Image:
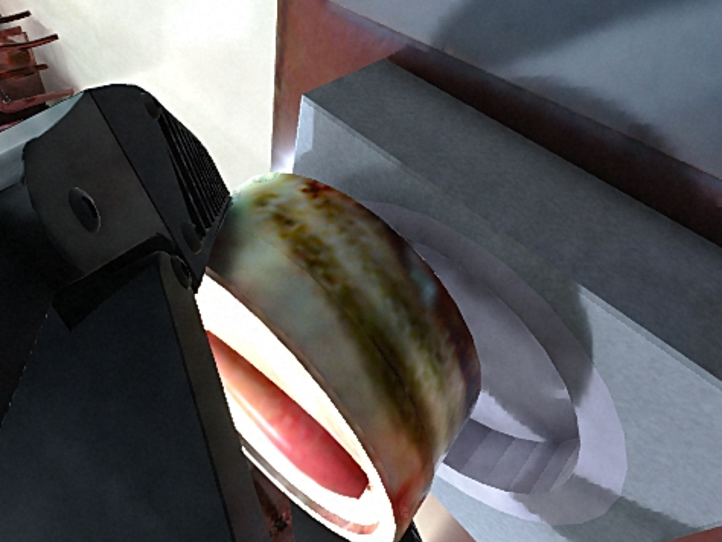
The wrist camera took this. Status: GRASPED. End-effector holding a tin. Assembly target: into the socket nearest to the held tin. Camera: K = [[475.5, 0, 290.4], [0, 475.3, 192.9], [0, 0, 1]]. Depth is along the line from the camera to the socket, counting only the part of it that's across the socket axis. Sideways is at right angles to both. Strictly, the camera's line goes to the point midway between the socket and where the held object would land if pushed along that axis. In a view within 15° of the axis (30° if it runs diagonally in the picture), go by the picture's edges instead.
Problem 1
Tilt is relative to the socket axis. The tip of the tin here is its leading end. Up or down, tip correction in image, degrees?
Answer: Down 6°

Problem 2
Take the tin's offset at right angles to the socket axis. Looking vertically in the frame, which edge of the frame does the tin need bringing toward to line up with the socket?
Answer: The bottom edge

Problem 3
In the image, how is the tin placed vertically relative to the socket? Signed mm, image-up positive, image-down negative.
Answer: +24.3 mm

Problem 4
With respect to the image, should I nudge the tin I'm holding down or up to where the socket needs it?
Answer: down
